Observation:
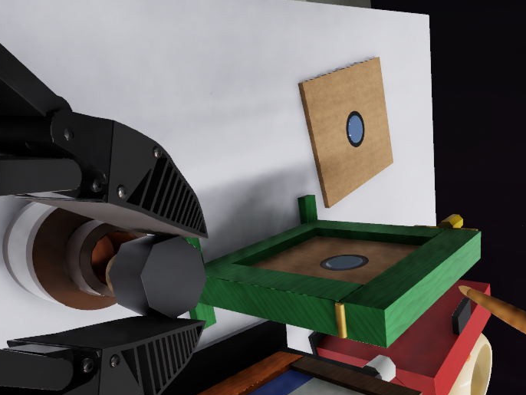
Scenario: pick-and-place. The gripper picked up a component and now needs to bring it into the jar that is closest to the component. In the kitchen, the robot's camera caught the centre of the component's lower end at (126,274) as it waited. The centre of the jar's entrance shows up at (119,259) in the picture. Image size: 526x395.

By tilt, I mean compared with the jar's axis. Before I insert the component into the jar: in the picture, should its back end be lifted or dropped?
Dropped
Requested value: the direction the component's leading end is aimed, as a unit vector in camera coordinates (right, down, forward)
[-0.88, -0.04, 0.46]
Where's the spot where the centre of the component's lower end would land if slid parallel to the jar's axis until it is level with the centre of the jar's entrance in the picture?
(108,270)
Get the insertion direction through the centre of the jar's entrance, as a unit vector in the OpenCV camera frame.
[-0.83, -0.13, 0.54]
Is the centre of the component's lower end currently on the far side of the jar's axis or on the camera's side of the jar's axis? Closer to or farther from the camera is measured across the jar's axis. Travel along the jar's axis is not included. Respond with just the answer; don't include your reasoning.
Camera's side
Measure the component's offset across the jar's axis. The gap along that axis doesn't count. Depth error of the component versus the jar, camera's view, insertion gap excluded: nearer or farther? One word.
nearer
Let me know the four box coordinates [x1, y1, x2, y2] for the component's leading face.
[104, 250, 147, 298]
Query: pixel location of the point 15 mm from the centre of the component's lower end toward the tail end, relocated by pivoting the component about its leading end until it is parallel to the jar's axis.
(148,279)
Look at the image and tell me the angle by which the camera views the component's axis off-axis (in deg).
36
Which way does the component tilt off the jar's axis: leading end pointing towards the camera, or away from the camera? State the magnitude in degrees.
5 deg towards
